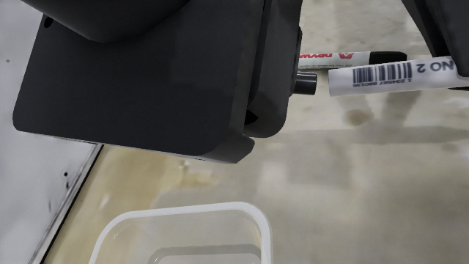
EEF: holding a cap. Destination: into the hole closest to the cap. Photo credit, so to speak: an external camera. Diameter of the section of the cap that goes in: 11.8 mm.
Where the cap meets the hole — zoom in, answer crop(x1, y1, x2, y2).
crop(260, 20, 360, 120)
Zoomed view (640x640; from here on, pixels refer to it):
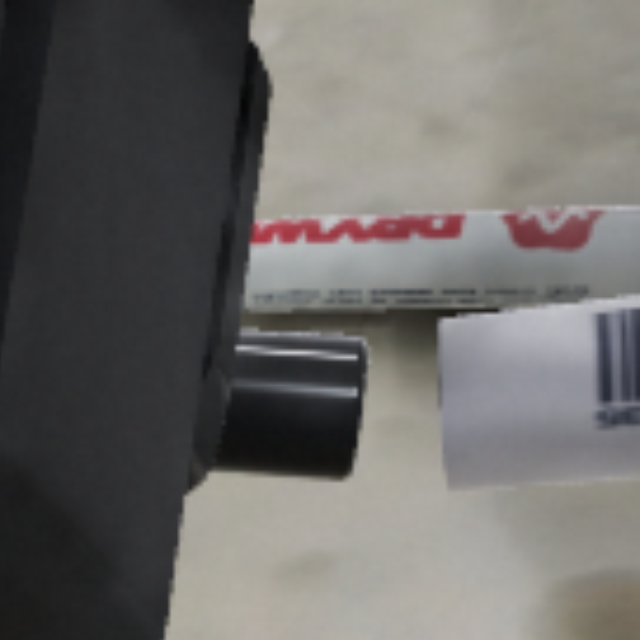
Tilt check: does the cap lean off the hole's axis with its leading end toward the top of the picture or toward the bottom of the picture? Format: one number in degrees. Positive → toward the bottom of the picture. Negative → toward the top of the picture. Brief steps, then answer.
Leading end at (359, 410)
10 mm back along its center line: (234, 402)
If it were straight, that would be at (235, 422)
The difference has a component of 20.0 px toward the top of the picture
At about 12.01 px/mm, that's 20.0 / 12.01 = 1.7 mm
Its tail end leans asin(1.7 / 10) = 10° that way, so its leading end points toward the bottom of the picture
=> +10
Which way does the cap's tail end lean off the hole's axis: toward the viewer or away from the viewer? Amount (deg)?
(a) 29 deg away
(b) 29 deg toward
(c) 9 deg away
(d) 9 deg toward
d
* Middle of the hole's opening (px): (444, 406)
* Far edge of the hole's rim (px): (448, 406)
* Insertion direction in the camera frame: [0.92, -0.03, -0.39]
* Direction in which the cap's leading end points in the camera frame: [0.97, 0.11, -0.22]
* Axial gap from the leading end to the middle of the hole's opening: 6.5 mm
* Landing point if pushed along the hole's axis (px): (443, 402)
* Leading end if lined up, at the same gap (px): (361, 414)
